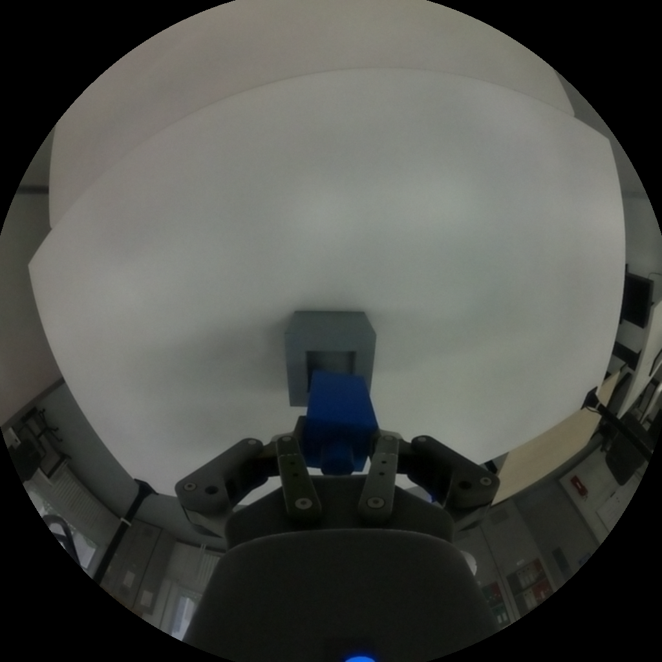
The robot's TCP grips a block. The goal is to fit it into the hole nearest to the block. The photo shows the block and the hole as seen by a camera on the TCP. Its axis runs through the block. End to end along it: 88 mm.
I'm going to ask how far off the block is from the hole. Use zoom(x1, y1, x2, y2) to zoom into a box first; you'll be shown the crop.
zoom(210, 320, 420, 530)
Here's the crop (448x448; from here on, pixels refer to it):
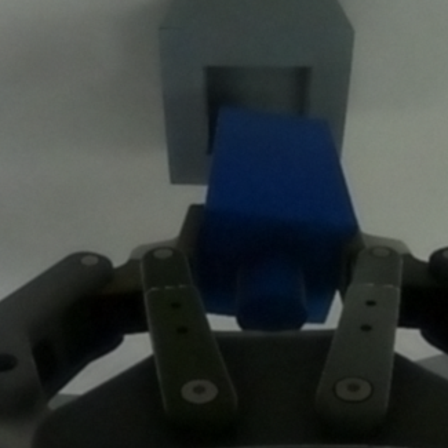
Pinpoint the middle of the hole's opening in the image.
(256, 113)
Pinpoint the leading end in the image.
(266, 160)
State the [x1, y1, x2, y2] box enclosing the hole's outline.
[202, 65, 312, 155]
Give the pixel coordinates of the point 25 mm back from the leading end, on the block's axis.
(267, 193)
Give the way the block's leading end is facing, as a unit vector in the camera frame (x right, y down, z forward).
[0.00, -0.26, 0.97]
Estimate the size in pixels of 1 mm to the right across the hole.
2.1
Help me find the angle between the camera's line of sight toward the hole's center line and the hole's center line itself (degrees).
31
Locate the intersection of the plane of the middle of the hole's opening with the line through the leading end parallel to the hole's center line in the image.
(263, 112)
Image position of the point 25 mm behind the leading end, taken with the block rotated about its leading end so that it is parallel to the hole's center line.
(268, 198)
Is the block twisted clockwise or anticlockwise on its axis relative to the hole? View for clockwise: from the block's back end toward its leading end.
clockwise
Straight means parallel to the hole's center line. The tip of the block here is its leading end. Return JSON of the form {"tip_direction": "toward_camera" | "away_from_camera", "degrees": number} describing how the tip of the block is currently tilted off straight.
{"tip_direction": "away_from_camera", "degrees": 6}
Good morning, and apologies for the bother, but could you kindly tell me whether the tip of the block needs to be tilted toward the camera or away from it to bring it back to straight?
Toward
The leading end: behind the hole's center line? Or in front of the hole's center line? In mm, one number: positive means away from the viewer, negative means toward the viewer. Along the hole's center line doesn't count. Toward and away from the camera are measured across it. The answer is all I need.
0
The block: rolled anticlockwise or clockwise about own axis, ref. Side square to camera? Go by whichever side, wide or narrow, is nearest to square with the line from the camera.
clockwise
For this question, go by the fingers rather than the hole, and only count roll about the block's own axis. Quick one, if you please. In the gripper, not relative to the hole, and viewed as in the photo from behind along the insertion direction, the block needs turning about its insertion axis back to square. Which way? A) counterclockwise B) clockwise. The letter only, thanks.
A
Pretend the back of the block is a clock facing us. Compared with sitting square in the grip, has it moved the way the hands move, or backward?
It has moved the way the hands move, 9°.
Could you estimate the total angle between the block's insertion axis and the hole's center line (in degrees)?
6
